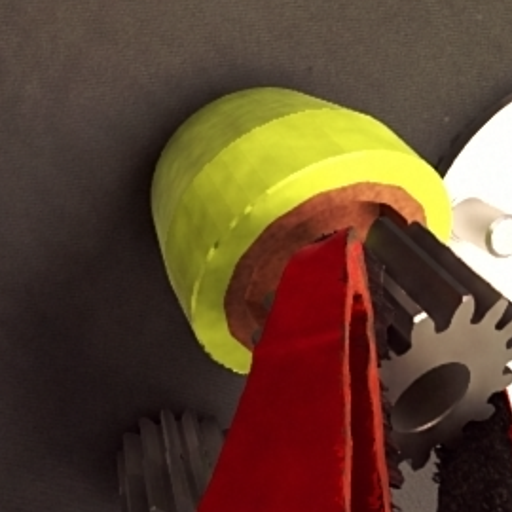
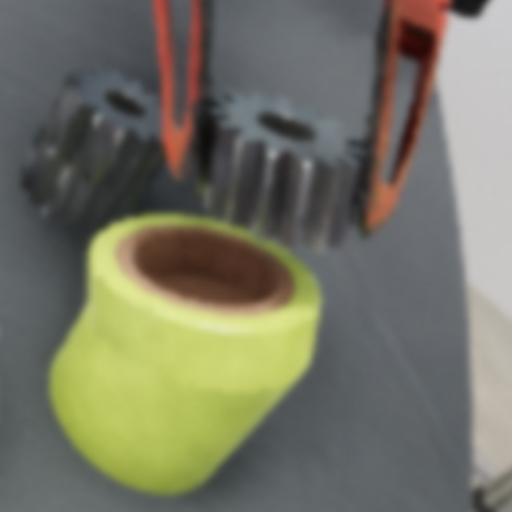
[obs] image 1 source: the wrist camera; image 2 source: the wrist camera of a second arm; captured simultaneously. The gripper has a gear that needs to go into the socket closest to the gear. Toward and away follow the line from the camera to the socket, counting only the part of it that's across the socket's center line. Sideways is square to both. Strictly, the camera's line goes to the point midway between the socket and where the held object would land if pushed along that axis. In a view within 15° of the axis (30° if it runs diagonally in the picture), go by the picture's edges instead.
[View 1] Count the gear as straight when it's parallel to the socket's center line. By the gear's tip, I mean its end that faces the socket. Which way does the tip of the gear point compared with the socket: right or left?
Left

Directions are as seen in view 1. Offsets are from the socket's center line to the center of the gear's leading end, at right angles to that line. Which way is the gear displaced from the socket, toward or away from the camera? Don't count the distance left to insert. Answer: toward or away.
toward

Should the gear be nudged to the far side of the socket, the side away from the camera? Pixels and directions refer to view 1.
Yes

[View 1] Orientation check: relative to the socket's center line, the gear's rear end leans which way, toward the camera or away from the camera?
toward
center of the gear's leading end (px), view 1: x=355, y=311
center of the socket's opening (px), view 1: x=332, y=277
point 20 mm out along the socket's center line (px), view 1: x=377, y=335
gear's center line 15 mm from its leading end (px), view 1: x=398, y=361
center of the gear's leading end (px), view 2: x=273, y=209
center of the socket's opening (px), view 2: x=205, y=266
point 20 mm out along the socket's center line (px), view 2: x=209, y=203
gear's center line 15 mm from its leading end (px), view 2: x=281, y=160
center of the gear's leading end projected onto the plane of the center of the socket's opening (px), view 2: x=265, y=286
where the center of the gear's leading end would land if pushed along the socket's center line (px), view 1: x=299, y=237

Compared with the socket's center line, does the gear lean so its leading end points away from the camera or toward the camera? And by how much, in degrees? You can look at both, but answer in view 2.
away, 3.3°

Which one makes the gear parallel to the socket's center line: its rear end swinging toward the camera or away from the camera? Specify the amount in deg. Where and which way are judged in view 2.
away, 3.3°
